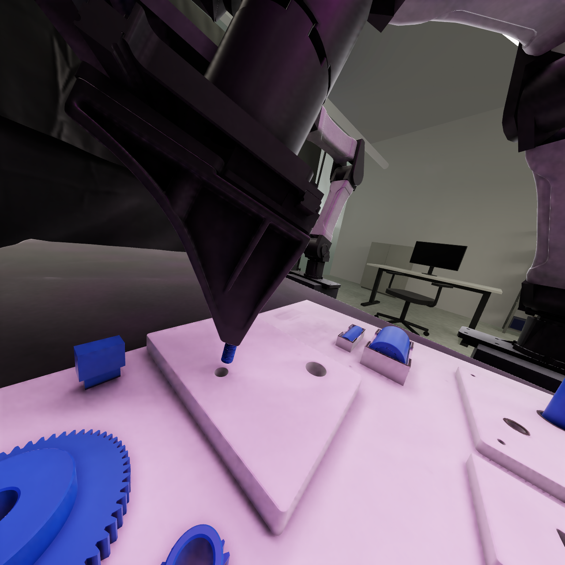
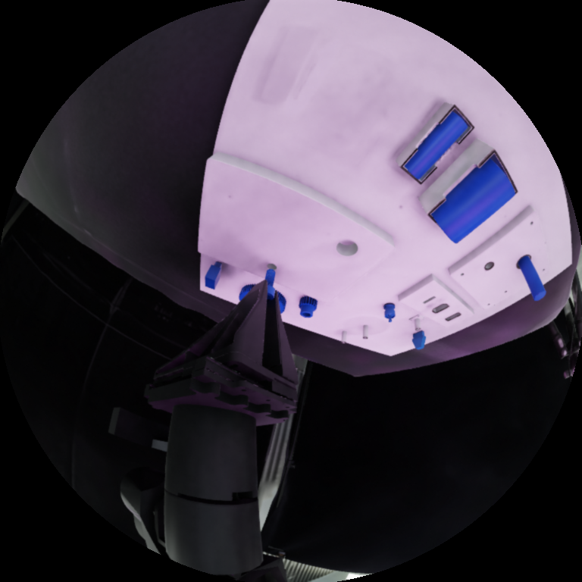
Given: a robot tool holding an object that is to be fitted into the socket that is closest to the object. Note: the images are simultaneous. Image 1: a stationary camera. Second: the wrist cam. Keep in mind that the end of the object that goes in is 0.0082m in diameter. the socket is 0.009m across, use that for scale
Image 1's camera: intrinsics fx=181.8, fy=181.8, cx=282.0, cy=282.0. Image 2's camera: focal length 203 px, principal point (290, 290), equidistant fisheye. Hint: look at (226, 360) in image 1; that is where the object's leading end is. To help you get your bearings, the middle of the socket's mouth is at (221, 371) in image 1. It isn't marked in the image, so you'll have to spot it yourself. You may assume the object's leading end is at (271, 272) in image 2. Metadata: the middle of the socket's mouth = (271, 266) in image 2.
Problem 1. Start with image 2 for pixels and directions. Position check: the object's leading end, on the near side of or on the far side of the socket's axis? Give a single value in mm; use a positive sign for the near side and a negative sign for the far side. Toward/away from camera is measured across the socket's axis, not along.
+3.0
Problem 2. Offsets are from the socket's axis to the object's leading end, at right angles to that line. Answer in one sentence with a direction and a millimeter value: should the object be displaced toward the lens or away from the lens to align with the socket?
It should be displaced 3.0 mm away from the lens.
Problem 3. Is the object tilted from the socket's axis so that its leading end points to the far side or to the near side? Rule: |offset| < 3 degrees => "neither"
Far side
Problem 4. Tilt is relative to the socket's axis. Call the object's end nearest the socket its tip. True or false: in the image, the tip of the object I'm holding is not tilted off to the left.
False
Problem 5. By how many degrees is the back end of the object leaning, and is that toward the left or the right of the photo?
5°, toward the right.
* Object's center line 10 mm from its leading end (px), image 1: (230, 347)
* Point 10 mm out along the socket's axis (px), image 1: (222, 359)
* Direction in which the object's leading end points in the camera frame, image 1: [-0.30, 0.94, 0.18]
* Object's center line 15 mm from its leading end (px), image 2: (268, 284)
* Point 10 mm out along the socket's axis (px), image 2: (269, 275)
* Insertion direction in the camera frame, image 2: [0.19, -0.82, 0.54]
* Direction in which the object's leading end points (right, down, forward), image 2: [0.08, -0.79, 0.61]
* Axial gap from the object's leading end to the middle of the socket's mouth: 8.1 mm
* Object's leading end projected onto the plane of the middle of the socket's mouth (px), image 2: (273, 265)
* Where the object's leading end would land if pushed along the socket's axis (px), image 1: (225, 370)
